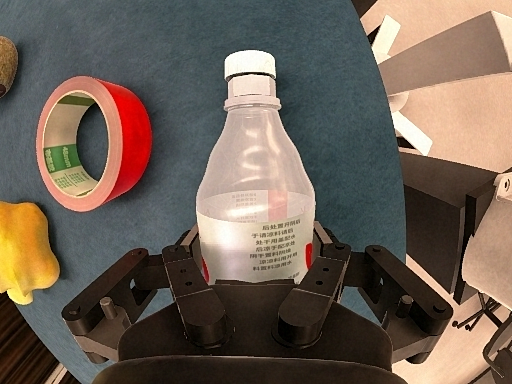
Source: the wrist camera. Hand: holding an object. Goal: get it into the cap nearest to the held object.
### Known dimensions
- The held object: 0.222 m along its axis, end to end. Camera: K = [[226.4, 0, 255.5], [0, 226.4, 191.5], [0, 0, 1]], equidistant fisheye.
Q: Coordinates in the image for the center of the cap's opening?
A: (250, 78)
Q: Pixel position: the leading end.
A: (251, 81)
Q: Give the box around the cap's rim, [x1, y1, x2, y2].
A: [228, 72, 272, 83]
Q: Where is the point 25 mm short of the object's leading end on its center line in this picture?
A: (252, 124)
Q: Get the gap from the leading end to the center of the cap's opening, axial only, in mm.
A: 5.5 mm
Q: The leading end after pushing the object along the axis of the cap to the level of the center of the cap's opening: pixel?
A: (251, 72)
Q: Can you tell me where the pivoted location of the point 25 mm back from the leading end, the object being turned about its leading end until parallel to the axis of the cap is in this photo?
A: (253, 124)
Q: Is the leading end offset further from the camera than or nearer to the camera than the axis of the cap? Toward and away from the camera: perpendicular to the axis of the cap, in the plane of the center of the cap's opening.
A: nearer
